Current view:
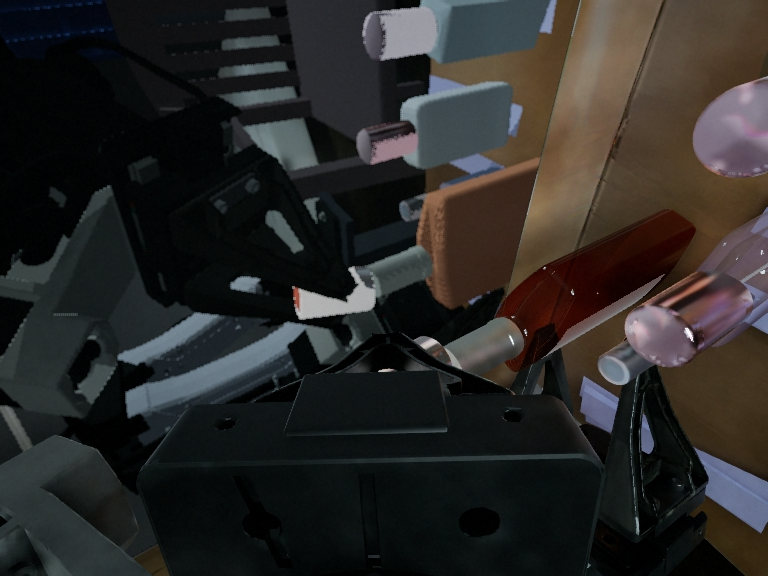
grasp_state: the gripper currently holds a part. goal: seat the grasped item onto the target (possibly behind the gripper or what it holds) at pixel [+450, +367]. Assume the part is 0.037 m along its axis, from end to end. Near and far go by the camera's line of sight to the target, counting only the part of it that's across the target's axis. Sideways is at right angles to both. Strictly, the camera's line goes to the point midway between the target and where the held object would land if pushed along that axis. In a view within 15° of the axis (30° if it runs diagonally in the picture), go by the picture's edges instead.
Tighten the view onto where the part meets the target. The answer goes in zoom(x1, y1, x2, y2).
zoom(370, 310, 470, 410)
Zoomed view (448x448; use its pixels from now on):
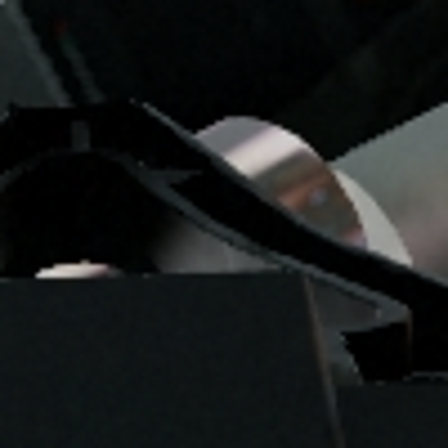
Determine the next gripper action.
Tilt the part's back end 4° toward the top of the picture and 14° to the far side, pivoting on its leading end. Shift the part 5.8 mm toward the bottom of the picture and 1.0 mm to the near side. Then push it straight on.
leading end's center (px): (277,228)
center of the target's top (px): (359,256)
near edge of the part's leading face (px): (345,187)
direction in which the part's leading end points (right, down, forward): [0.73, -0.31, 0.60]
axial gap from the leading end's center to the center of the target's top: 5.6 mm
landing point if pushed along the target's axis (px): (325,203)
